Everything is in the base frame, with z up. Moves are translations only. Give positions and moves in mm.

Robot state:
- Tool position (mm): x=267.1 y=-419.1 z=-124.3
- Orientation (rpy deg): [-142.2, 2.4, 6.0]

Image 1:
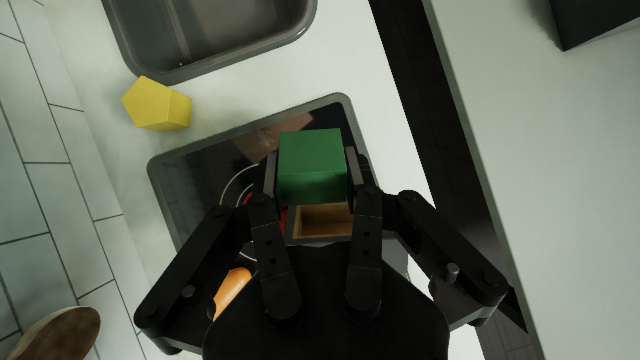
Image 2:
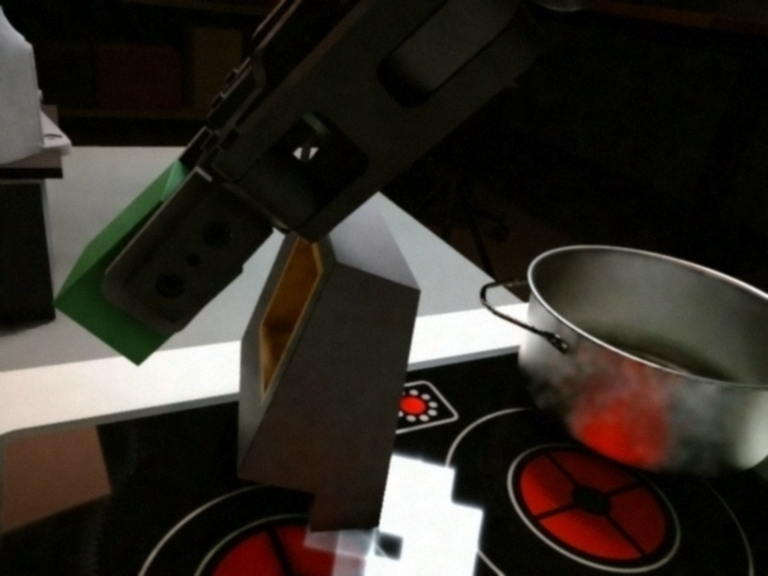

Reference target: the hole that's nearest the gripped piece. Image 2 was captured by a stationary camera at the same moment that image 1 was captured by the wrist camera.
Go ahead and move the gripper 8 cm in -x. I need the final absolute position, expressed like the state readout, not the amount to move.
x=187.1 y=-419.1 z=-124.3
